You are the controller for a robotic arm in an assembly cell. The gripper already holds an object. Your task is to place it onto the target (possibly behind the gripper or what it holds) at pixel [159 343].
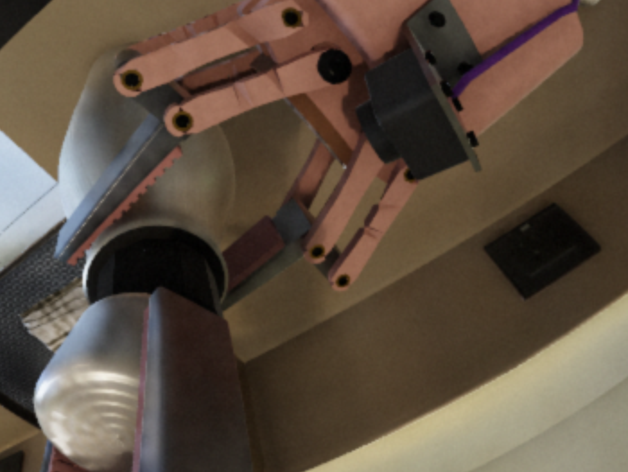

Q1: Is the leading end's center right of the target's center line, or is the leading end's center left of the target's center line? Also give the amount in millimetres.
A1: left, 3.7 mm
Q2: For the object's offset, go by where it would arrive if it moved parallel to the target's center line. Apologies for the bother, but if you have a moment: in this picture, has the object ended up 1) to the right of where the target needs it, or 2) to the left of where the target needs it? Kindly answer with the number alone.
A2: 2
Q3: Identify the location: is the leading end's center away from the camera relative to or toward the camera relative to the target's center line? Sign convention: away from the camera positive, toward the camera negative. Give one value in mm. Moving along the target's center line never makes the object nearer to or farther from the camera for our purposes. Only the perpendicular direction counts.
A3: -0.5
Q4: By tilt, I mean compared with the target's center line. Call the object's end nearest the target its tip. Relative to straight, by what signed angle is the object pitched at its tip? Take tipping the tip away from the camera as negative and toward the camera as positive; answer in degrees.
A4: -5°
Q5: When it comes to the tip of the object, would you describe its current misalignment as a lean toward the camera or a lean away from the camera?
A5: Away
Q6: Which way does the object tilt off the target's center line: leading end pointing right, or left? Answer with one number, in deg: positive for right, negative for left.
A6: 14
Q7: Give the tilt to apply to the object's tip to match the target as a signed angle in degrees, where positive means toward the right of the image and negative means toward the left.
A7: -14°
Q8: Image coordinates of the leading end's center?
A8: (147, 357)
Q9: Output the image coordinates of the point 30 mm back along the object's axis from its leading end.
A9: (118, 437)
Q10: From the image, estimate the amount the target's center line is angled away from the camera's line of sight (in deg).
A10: 44°
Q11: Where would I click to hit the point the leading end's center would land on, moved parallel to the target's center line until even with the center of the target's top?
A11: (146, 342)
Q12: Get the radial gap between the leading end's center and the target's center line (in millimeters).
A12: 3.8 mm
